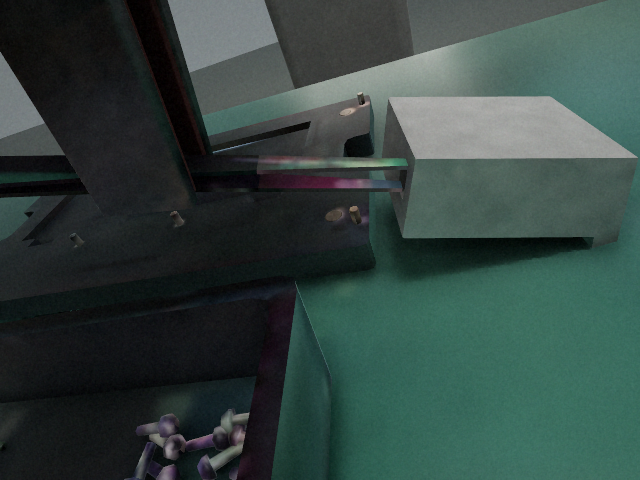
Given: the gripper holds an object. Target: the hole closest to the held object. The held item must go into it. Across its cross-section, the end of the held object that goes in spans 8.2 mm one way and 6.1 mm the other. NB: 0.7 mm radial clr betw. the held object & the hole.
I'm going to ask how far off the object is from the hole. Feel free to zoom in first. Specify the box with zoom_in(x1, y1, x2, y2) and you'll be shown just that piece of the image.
zoom_in(280, 90, 450, 260)
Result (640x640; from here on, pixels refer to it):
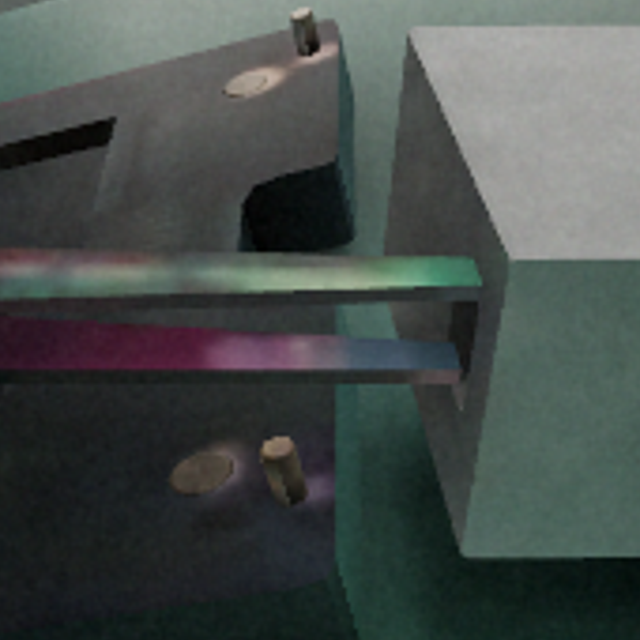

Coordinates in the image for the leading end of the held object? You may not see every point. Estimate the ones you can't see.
(467, 322)

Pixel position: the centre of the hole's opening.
(461, 334)

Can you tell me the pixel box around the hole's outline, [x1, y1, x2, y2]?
[443, 249, 480, 418]

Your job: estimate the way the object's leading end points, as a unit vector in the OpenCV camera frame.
[1.00, 0.00, 0.03]

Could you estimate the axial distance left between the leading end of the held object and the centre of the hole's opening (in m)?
0.0011

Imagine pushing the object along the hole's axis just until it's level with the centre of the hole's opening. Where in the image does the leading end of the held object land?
(482, 321)

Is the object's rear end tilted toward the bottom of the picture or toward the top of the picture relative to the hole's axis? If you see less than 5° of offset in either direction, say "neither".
neither

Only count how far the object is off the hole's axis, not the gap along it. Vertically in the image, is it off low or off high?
High

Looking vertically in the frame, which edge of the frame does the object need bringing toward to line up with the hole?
The bottom edge

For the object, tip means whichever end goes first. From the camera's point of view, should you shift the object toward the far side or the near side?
The far side

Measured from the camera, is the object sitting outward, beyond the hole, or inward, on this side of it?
Inward

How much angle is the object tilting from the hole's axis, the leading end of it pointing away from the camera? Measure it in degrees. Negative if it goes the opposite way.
0.7

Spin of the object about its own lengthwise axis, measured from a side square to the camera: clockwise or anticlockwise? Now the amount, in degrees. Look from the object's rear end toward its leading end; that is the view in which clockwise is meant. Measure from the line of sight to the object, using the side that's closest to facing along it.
35.5° clockwise

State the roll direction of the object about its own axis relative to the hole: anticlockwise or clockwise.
clockwise
